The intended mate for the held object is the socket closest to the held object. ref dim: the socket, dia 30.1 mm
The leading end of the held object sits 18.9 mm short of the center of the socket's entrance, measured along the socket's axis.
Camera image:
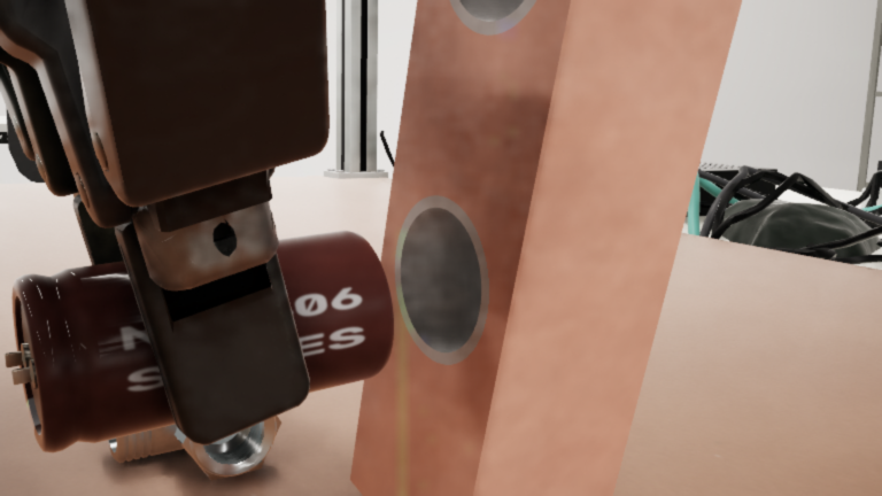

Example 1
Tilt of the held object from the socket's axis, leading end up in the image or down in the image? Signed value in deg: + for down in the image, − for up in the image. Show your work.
Leading end at (361, 303)
50 mm back along its center line: (91, 353)
If it were straight, that would be at (92, 334)
The difference has a component of 19.5 px down in the image
At about 6.07 px/mm, that's 19.5 / 6.07 = 3.2 mm
Its tail end leans asin(3.2 / 50) = 4° that way, so its leading end points up in the image
So: -4
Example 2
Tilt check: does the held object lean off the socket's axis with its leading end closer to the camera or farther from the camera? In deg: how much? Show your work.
If it were straight, the held object would be seen about 62° from end-on
It's seen about 65° from end-on
Its tail end leans 65 - 62 = 3° farther from the camera, so its leading end points closer to the camera
So: Closer, 3°
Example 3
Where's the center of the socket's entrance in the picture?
(438, 280)
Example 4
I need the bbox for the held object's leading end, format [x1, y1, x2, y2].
[330, 230, 397, 376]
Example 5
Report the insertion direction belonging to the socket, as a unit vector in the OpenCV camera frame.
[0.83, -0.07, 0.55]
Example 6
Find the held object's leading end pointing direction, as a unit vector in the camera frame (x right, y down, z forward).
[0.85, -0.14, 0.51]
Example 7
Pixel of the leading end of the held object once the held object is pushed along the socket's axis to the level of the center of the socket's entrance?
(442, 294)
